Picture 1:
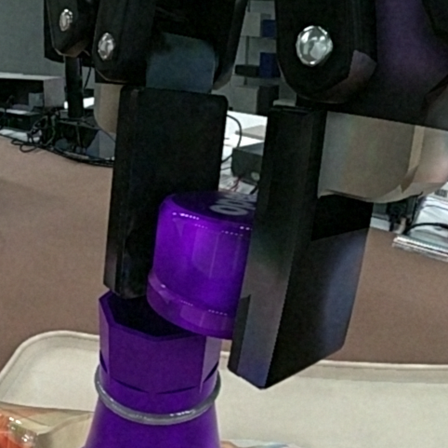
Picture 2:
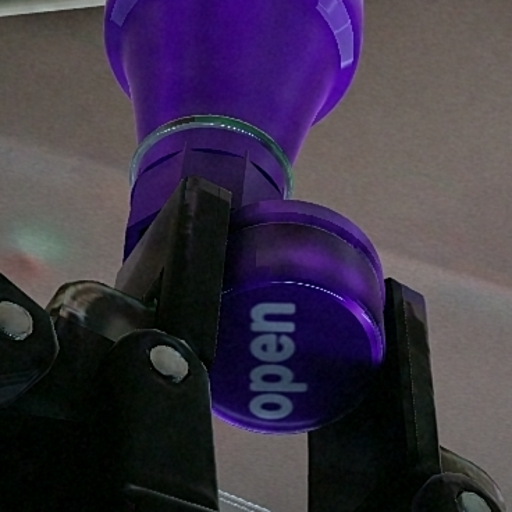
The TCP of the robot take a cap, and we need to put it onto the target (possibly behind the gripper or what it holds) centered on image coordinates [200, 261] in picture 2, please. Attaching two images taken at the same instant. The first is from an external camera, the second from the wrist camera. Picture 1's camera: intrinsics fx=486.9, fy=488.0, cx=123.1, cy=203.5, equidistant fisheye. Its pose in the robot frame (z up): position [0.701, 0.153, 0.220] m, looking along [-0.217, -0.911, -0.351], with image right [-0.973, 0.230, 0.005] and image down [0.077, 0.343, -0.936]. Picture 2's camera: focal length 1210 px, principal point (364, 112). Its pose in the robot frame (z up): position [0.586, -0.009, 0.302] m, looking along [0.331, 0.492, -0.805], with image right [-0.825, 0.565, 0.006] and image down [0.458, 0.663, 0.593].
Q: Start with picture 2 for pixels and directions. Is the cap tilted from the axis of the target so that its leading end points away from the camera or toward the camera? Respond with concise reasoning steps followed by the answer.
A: Leading end at (283, 284)
10 mm back along its center line: (282, 326)
If it were straight, that would be at (280, 335)
The difference has a component of 7.9 px toward the camera
At about 5.01 px/mm, that's 7.9 / 5.01 = 1.6 mm
Its rear end leans asin(1.6 / 10) = 9° that way, so its leading end points away from the camera
=> Away
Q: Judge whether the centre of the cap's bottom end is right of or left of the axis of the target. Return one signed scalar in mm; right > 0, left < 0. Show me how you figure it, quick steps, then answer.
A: Leading end at (283, 284), target at (200, 261)
Gap along the axis ≈ 3.7 mm
Pushed straight on, it lands at (284, 266)
Its miss has a component of 84.5 px right
Scale that way ≈ 6.77 px/mm
Offset = 84.5 / 6.77 = 12.5 mm
=> 12.5
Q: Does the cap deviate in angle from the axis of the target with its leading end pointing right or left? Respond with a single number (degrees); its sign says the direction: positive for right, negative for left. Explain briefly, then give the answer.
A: Leading end at (283, 284)
10 mm back along its center line: (282, 326)
If it were straight, that would be at (280, 335)
The difference has a component of 0.7 px right
At about 7.2 px/mm, that's 0.7 / 7.2 = 0.1 mm
Its rear end leans asin(0.1 / 10) = 1° that way, so its leading end points left
=> -1
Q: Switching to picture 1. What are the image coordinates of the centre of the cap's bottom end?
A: (228, 302)
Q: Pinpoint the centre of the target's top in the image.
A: (162, 304)
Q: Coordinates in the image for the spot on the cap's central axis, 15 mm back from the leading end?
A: (242, 219)
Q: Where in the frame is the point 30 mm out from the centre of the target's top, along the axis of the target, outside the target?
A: (168, 146)
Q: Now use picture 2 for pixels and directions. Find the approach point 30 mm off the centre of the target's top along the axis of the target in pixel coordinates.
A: (176, 423)
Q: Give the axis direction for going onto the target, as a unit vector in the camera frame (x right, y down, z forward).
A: [-0.01, -0.59, 0.81]
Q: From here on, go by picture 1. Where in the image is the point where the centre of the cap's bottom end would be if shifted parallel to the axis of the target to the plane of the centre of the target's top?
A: (226, 319)
